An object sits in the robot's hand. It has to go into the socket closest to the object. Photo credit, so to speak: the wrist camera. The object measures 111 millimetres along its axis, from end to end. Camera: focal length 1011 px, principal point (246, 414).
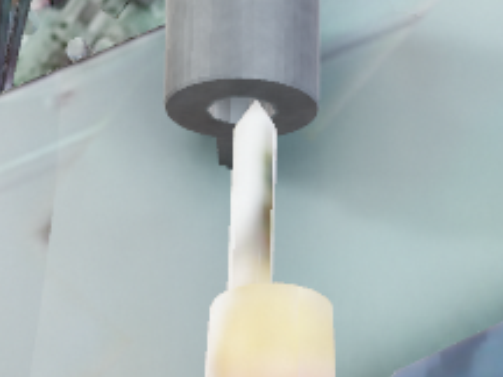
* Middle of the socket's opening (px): (241, 110)
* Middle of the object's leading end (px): (256, 99)
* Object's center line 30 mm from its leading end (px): (250, 301)
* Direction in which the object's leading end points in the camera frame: [0.03, -0.94, 0.34]
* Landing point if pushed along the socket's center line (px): (256, 83)
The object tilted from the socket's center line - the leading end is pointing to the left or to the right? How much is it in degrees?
Right, 1°
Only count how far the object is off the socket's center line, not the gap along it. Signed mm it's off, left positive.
-2.0 mm
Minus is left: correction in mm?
-2.0 mm
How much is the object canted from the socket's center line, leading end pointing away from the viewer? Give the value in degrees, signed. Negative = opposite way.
+14
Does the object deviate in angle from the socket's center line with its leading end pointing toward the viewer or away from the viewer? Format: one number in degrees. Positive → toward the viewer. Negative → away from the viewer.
-14
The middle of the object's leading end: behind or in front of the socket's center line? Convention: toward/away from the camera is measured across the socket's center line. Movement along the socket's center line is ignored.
In front
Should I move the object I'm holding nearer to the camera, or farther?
I should move it farther.
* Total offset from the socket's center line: 9.4 mm
